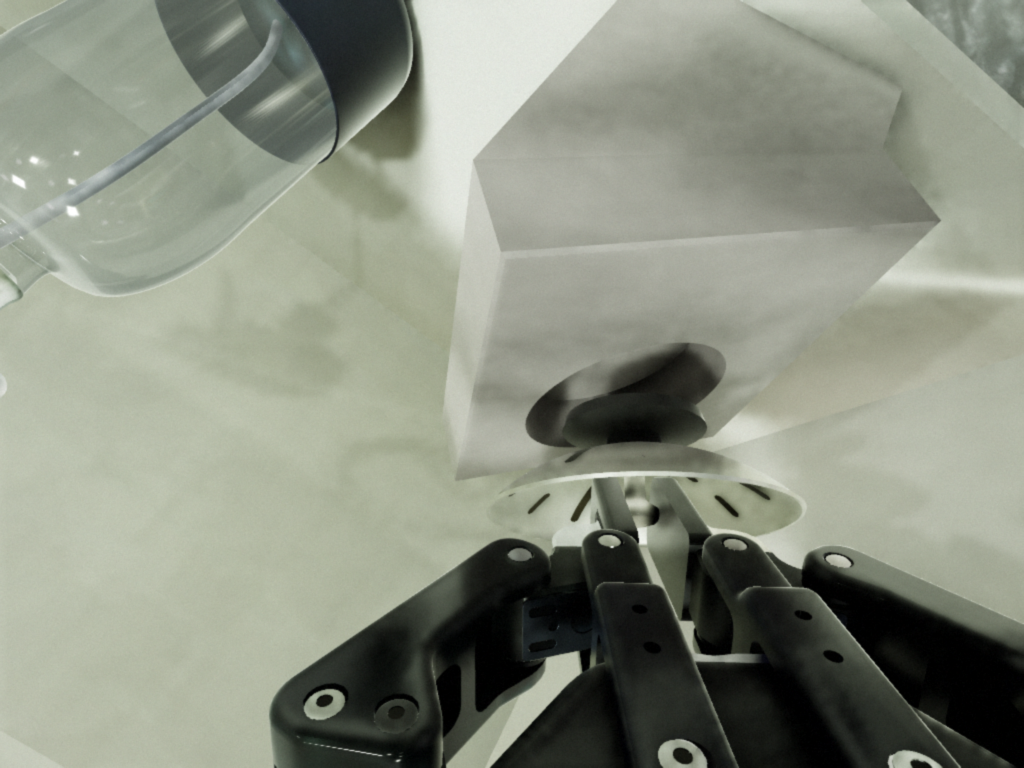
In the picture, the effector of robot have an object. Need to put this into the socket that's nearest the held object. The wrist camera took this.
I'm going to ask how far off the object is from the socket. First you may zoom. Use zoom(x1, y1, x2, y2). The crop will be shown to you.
zoom(530, 220, 880, 570)
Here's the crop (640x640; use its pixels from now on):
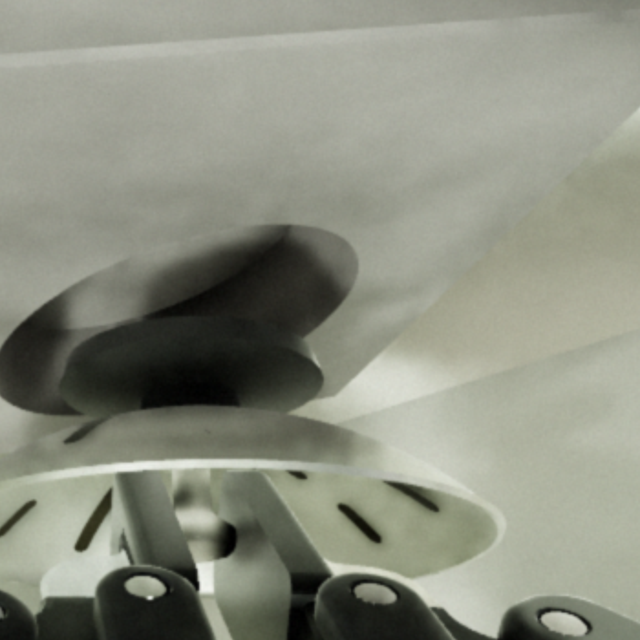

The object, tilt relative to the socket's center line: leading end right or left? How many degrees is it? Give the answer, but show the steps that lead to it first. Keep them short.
Leading end at [187, 367]
30 mm back along its center line: [197, 550]
If it were straight, that would be at [253, 542]
The difference has a component of 55.5 px left
At about 6.69 px/mm, that's 55.5 / 6.69 = 8.3 mm
Its rear end leans asin(8.3 / 30) = 16° that way, so its leading end points right
Answer: right, 16°

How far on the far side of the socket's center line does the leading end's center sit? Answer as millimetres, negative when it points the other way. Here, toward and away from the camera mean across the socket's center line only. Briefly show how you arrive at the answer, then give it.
Leading end at [187, 367], socket at [173, 332]
Gap along the axis ≈ 6.9 mm
Pushed straight in, it lands at [173, 330]
Its miss has a component of 2.3 px toward the camera
Scale that way ≈ 2.32 px/mm
Offset = 2.3 / 2.32 = 1.0 mm
Answer: -1.0
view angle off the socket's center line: 67°
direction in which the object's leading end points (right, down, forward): [0.04, -0.90, 0.43]
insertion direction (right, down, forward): [-0.24, -0.85, 0.47]
